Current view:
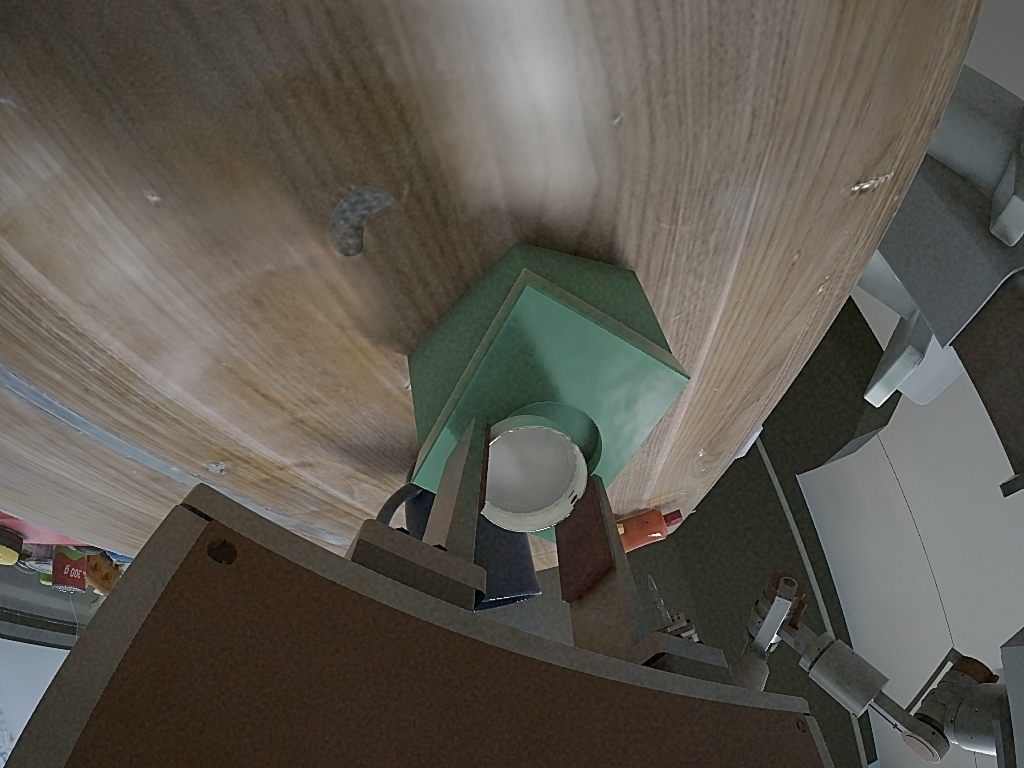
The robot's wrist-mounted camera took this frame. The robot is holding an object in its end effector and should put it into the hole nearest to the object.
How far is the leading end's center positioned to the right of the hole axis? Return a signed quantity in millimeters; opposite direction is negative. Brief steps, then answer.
Leading end at (524, 465), hole at (547, 451)
Gap along the axis ≈ 8.6 mm
Pushed straight in, it lands at (523, 452)
Its miss has a component of 23.5 px to the left
Scale that way ≈ 2.72 px/mm
Offset = 23.5 / 2.72 = 8.6 mm
=> -8.6
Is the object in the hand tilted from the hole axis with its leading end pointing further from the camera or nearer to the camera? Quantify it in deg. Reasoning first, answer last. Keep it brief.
Leading end at (524, 465)
10 mm back along its center line: (528, 477)
If it were straight, that would be at (525, 482)
The difference has a component of 4.1 px nearer to the camera
At about 2.41 px/mm, that's 4.1 / 2.41 = 1.7 mm
Its rear end leans asin(1.7 / 10) = 10° that way, so its leading end points further from the camera
=> 10° further
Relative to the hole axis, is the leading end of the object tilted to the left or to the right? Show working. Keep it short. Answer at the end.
Leading end at (524, 465)
10 mm back along its center line: (528, 477)
If it were straight, that would be at (525, 482)
The difference has a component of 3.8 px to the right
At about 2.99 px/mm, that's 3.8 / 2.99 = 1.3 mm
Its rear end leans asin(1.3 / 10) = 7° that way, so its leading end points to the left
=> left
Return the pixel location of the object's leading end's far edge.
(529, 511)
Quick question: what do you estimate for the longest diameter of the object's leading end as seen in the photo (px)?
107
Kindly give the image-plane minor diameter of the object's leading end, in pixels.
97
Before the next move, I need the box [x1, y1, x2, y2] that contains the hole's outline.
[491, 401, 601, 495]
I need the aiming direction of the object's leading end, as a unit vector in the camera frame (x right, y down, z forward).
[-0.11, -0.24, 0.96]
